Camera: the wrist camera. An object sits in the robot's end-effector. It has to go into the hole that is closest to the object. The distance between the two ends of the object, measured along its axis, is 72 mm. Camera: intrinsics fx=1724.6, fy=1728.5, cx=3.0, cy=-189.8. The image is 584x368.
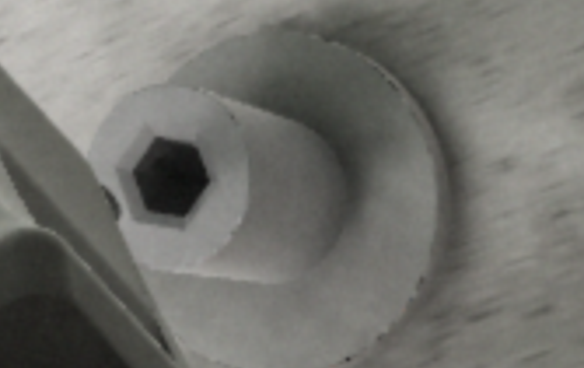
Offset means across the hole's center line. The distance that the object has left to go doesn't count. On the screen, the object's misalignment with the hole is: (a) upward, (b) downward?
(b) downward
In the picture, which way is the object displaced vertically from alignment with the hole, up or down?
Down
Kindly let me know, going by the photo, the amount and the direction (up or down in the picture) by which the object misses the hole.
Down, 5.3 mm
